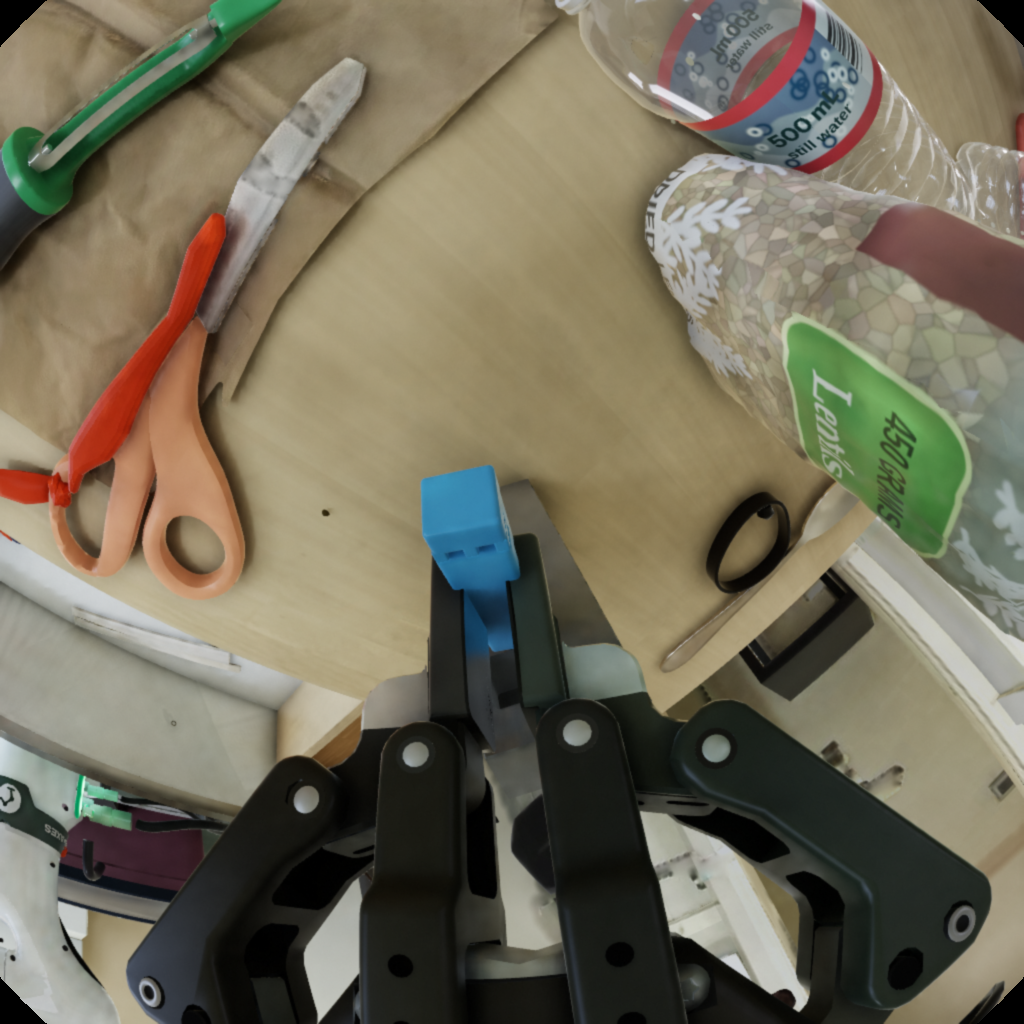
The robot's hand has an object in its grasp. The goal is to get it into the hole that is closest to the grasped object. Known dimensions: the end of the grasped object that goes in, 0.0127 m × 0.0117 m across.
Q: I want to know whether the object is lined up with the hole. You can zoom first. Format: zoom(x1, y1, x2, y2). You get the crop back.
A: zoom(380, 420, 680, 720)
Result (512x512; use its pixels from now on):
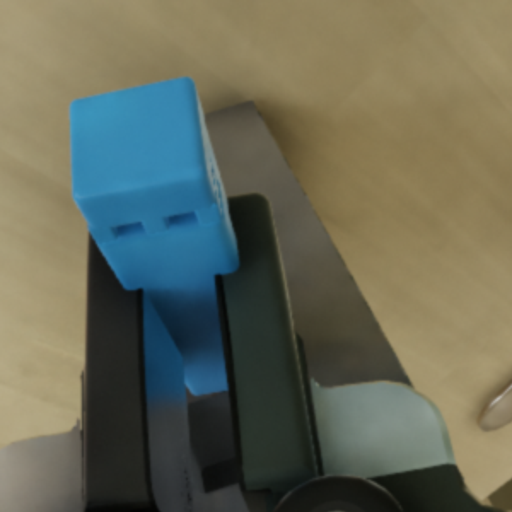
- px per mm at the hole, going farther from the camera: 5.7
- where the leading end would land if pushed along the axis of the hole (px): [232, 369]
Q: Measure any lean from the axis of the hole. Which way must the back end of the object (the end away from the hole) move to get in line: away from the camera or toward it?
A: Away from the camera
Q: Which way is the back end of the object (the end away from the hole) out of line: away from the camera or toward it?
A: Toward it
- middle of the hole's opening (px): [239, 433]
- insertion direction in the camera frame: [0.16, 0.77, 0.62]
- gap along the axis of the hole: 3.3 mm
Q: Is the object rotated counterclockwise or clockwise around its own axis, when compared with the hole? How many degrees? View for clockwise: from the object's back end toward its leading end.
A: clockwise, 10 degrees
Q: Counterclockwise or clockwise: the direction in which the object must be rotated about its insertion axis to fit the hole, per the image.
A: counterclockwise
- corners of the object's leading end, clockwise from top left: [183, 330], [263, 315], [275, 384], [192, 399]
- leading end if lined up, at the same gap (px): [236, 421]
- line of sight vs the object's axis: 20 degrees
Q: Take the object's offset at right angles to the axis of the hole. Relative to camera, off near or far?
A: Far
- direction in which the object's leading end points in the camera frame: [0.14, 0.53, 0.84]
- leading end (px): [228, 356]
